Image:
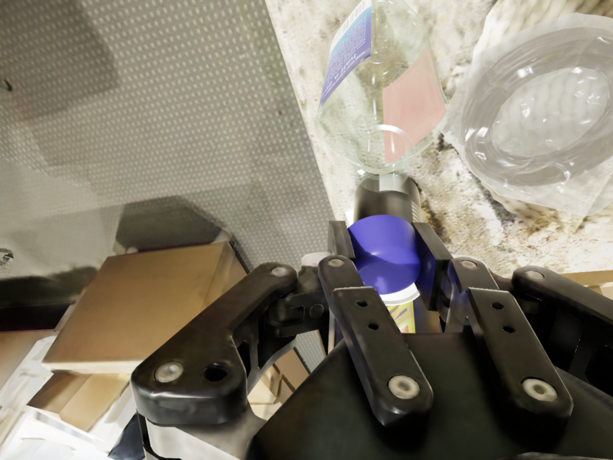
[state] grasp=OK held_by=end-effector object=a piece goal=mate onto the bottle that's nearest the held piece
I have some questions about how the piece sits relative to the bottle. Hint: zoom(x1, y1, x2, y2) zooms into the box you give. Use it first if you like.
zoom(270, 100, 510, 340)
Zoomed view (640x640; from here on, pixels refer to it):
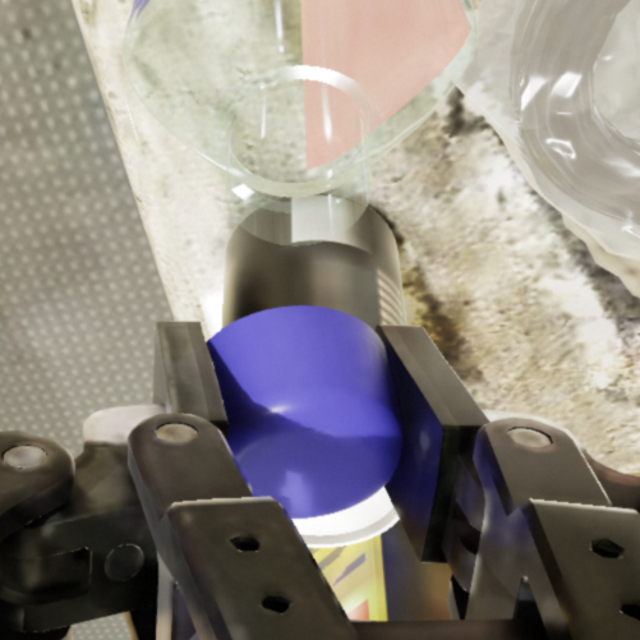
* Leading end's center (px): (287, 371)
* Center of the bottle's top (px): (297, 190)
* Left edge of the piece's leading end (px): (191, 380)
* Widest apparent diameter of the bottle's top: 148 px
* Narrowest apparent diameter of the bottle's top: 117 px
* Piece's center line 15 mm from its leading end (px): (299, 446)
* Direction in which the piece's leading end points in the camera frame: [0.00, -0.74, 0.67]
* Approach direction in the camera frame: [0.12, -0.71, 0.69]
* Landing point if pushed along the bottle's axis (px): (286, 238)
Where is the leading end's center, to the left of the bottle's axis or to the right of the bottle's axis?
Left
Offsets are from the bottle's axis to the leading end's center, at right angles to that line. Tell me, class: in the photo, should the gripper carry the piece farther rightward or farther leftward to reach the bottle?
It should carry it farther rightward.
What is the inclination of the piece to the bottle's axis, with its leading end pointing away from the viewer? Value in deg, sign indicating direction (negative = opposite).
-2.9
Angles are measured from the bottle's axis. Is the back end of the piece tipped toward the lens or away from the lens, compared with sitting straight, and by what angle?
Away from the lens, 2.9°
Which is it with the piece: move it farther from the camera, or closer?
Move it closer to the camera, 10.9 mm.
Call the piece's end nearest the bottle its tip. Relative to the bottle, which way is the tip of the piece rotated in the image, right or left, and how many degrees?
Left, 6.3 degrees
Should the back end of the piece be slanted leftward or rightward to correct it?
It should be slanted leftward.
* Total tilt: 6.9°
